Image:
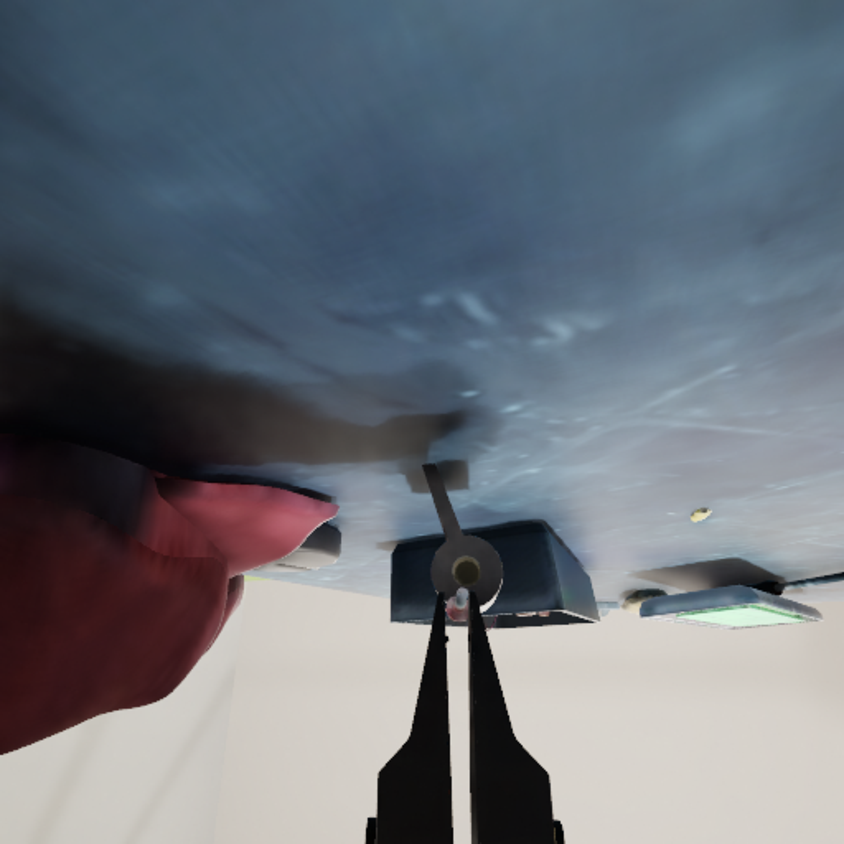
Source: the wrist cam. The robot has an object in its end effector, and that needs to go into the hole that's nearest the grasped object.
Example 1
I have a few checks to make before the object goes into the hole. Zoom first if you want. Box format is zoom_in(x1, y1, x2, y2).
zoom_in(350, 530, 530, 710)
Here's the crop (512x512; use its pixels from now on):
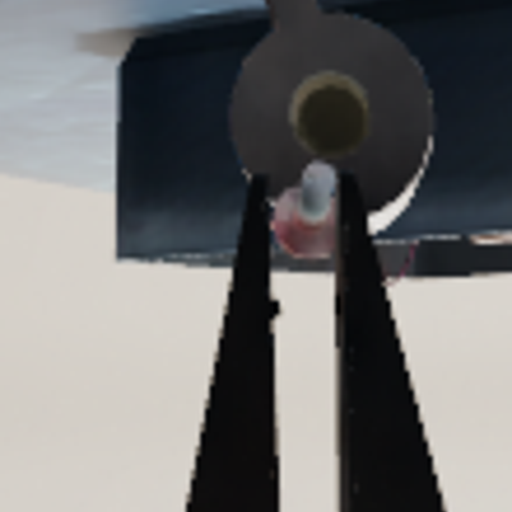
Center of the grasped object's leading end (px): (306, 229)
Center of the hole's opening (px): (330, 115)
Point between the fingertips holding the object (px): (310, 152)
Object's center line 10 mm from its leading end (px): (318, 181)
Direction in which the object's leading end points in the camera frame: [-0.04, 0.64, 0.77]
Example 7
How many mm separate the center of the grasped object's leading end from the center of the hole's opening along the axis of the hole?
Can't tell exactly when looking along the axis: roughly 0 to 14 mm. A side view would help.
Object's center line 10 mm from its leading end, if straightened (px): (301, 222)
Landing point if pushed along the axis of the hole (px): (307, 231)
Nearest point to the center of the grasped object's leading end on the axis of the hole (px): (330, 110)
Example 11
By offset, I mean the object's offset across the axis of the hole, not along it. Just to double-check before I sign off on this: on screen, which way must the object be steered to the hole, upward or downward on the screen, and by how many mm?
Upward, 9.3 mm
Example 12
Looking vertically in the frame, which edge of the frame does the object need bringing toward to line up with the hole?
The top edge
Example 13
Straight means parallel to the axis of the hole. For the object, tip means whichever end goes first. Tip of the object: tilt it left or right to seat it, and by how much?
Right by 8°
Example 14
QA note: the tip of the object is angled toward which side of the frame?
Left
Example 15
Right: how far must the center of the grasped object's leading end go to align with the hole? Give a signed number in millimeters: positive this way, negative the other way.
+2.2
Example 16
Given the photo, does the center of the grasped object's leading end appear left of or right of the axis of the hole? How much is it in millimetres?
Left, 2.2 mm
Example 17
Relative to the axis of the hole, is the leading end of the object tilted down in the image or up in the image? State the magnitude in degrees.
Down, 18 deg
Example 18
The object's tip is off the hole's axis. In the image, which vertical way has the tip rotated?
Down
